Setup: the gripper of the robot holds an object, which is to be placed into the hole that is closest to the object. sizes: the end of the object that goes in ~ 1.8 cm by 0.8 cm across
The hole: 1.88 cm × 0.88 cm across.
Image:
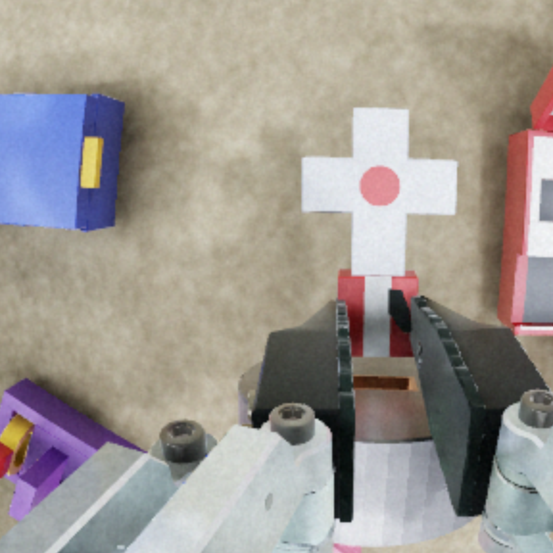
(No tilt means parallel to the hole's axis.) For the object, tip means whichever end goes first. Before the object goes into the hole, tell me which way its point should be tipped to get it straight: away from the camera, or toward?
Toward
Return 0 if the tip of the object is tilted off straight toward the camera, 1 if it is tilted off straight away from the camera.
1
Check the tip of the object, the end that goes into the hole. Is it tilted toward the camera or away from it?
Away from it
